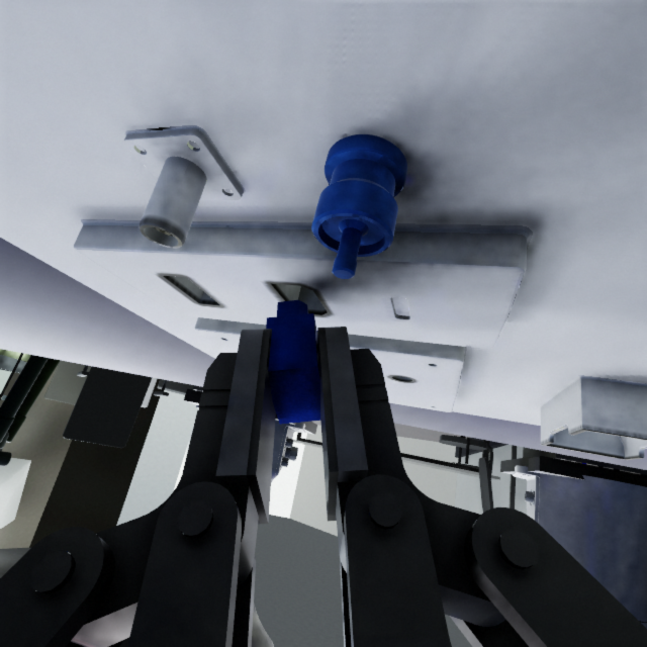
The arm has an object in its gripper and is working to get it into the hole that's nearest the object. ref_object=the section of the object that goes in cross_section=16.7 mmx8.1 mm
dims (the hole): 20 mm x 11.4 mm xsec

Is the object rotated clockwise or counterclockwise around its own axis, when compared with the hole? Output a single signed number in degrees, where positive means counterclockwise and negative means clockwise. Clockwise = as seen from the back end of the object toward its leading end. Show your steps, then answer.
Across its leading end, its midline runs from [282, 324] to [310, 321]
Matched to the hole, that would run from [282, 325] to [309, 319]
So it's rolled about 8° clockwise
Answer: -8
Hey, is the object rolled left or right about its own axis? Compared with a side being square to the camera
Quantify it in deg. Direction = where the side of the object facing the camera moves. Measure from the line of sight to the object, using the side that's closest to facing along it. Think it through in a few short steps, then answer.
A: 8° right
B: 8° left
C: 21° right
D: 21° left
Across its leading end, its midline runs from [282, 324] to [310, 321]
Square to the camera, that would run from [282, 322] to [310, 322]
So it's rolled about 8° left
Answer: B
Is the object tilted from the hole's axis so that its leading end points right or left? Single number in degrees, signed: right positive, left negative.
-10
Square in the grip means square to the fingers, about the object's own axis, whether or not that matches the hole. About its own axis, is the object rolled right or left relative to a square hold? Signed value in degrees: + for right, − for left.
-6
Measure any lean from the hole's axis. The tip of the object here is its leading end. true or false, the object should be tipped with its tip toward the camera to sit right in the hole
true
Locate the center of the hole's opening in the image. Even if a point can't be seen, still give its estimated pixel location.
[301, 301]
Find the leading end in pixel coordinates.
[296, 322]
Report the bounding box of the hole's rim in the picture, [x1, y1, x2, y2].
[271, 283, 327, 314]
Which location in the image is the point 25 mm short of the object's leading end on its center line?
[297, 395]
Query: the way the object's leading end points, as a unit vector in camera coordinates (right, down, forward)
[-0.06, -0.68, 0.73]
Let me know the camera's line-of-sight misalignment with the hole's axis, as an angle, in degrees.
69°
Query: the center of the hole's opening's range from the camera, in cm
11.3 cm
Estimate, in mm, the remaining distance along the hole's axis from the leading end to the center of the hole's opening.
6.8 mm
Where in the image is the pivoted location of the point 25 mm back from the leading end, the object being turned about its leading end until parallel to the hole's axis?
[275, 411]
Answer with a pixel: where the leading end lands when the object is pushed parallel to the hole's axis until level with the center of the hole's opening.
[301, 301]
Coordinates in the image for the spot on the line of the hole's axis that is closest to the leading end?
[296, 322]
